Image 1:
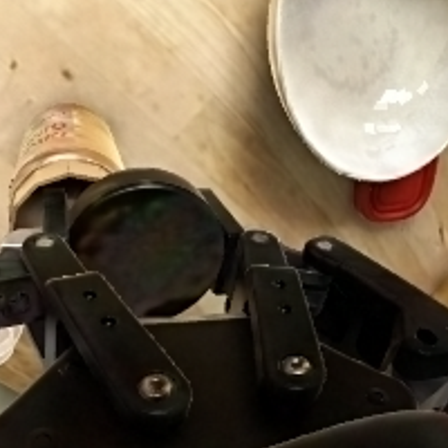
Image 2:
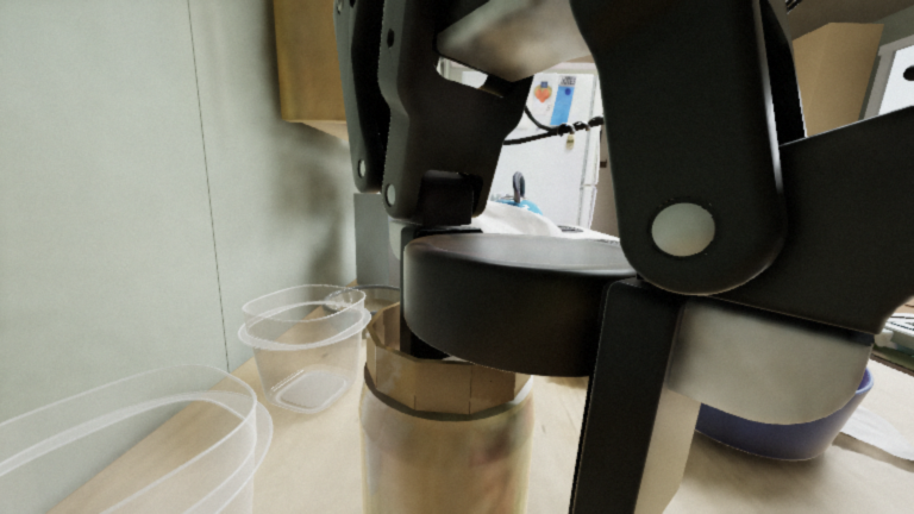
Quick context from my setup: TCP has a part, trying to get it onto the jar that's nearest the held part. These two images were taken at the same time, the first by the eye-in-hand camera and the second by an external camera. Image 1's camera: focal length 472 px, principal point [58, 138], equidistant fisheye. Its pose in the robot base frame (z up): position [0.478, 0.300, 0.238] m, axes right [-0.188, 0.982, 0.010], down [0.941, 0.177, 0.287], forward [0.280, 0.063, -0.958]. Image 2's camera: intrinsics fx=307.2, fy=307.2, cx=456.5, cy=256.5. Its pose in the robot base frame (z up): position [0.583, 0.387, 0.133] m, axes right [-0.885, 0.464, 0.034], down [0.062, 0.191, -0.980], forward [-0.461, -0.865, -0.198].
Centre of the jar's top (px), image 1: [73, 232]
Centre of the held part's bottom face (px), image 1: [139, 237]
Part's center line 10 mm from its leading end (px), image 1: [144, 253]
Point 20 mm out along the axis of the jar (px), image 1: [75, 264]
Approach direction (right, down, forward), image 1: [-0.01, -0.29, 0.96]
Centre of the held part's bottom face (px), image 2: [520, 315]
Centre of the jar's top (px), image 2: [452, 321]
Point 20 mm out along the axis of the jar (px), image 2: [454, 245]
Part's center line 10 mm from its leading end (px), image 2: [523, 268]
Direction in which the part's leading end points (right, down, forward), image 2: [-0.02, 0.98, 0.19]
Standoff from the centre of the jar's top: 8 mm
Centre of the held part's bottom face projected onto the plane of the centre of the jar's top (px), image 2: [517, 351]
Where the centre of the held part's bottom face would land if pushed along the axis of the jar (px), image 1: [135, 225]
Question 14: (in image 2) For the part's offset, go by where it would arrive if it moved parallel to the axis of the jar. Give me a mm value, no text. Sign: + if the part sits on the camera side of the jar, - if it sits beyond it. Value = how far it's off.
13
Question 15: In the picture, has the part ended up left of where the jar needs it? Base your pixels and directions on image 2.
No
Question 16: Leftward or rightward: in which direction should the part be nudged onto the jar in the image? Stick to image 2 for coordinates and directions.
Leftward
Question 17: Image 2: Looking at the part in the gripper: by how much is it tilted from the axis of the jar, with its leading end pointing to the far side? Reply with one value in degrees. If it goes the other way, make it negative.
-0.2
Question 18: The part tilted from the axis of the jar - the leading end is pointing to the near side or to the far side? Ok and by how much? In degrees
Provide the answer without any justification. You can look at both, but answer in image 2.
0.2° to the near side
